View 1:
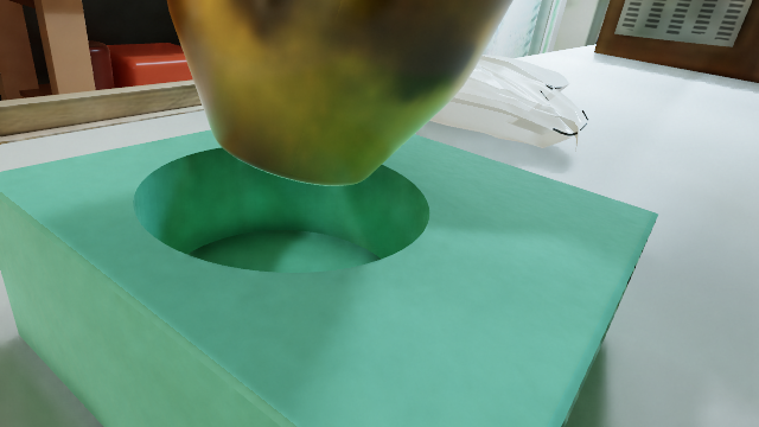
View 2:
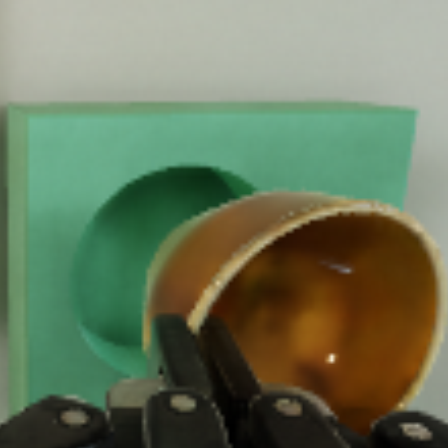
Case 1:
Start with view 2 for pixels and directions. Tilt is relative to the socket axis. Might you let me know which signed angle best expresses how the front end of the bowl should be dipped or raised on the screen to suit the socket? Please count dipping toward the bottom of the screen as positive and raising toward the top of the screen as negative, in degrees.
+6.0°
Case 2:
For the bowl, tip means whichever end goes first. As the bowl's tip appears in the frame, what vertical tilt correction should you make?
Tip tilted down
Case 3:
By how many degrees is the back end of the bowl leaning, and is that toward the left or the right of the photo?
10.7°, toward the right.
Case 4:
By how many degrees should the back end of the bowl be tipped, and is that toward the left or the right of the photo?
10.7°, toward the left.
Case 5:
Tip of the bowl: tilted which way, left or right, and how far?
10.7° to the left
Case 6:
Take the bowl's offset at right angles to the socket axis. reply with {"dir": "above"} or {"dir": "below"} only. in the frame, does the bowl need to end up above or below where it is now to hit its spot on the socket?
{"dir": "below"}
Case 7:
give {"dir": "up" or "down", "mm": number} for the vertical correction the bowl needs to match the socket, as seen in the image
{"dir": "down", "mm": 4}
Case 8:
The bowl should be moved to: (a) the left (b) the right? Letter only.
a
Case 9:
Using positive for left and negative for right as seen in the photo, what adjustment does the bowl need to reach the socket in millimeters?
+4 mm
